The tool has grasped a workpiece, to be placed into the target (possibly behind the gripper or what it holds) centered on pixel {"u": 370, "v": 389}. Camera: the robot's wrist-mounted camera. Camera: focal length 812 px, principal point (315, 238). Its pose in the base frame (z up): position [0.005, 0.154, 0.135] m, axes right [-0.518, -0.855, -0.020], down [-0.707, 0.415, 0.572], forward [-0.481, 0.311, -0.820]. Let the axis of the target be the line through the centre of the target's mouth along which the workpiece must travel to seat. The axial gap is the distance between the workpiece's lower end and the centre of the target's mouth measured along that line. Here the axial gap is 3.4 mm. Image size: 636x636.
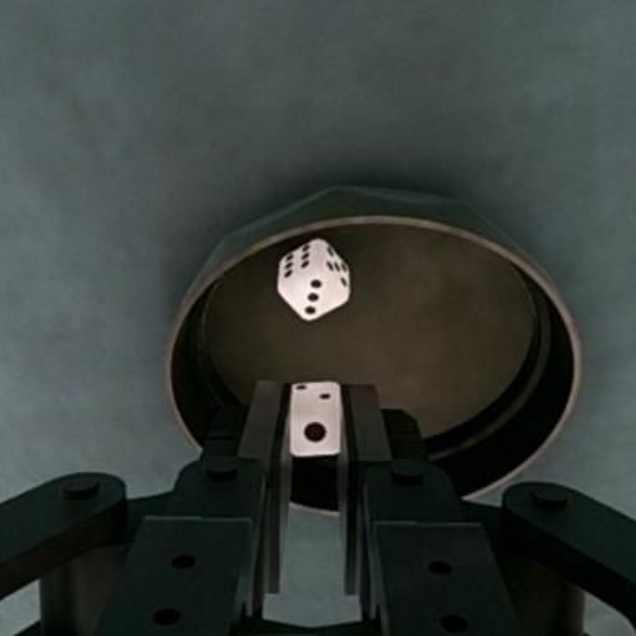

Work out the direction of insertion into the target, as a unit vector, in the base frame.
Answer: [0.00, 0.00, -1.00]
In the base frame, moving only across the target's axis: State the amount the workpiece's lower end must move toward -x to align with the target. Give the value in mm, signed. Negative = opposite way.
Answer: +5
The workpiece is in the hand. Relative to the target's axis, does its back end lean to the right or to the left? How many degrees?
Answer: 1 degree right
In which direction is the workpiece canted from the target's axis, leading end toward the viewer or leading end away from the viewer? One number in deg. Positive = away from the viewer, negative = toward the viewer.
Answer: +20
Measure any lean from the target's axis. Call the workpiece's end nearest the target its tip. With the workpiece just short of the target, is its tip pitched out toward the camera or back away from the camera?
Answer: Back away from the camera
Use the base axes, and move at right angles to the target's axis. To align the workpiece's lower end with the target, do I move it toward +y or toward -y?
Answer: -y
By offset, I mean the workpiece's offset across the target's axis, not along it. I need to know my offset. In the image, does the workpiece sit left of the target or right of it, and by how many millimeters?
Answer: Left of it, 11 mm
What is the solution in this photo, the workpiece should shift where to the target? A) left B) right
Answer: B
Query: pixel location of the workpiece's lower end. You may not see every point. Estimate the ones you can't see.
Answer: (315, 405)
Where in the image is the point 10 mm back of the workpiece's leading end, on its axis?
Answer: (315, 429)
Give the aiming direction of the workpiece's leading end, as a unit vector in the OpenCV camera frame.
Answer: [0.01, -0.25, 0.97]
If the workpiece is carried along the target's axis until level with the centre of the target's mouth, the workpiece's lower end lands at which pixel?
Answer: (316, 392)
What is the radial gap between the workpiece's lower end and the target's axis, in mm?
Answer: 11
